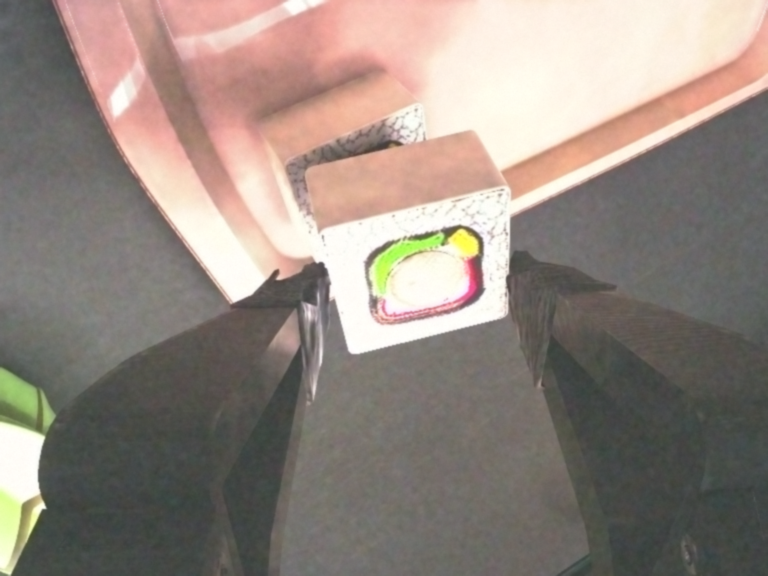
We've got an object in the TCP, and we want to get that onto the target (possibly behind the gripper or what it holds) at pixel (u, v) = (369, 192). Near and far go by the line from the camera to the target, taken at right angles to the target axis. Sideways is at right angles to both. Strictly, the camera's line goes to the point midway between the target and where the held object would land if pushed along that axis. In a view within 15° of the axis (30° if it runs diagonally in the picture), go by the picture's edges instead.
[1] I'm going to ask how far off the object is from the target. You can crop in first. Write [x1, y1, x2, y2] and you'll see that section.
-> [160, 0, 540, 380]
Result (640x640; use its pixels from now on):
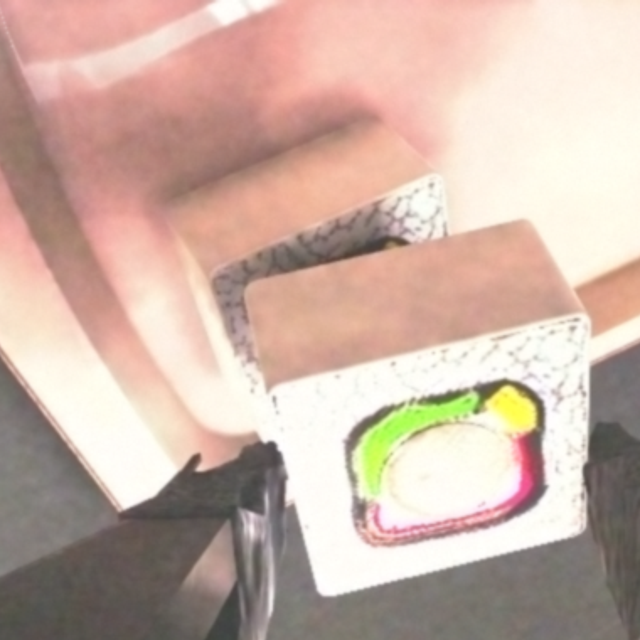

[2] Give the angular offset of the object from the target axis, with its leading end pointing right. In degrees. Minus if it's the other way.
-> 12

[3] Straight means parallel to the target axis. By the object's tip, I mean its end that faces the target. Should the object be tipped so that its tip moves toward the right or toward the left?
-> Its tip should move toward the left.

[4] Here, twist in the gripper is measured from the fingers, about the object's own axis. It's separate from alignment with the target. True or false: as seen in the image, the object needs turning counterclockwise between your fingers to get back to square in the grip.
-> False

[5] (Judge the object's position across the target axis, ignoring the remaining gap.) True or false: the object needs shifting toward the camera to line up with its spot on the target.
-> False

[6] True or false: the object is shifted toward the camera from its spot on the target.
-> True

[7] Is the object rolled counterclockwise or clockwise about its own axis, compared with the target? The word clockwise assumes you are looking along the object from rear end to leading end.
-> Clockwise

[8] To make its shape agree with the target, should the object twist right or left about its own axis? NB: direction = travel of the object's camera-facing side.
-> Left

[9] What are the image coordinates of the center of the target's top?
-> (353, 324)

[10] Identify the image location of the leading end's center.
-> (403, 363)

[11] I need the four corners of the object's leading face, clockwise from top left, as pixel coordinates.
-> (239, 279), (533, 212), (538, 431), (293, 491)

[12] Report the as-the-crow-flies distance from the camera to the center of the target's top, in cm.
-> 16.9 cm

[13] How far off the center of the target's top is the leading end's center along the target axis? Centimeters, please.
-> 1.92 cm

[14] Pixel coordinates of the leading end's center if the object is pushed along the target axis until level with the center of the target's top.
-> (343, 290)
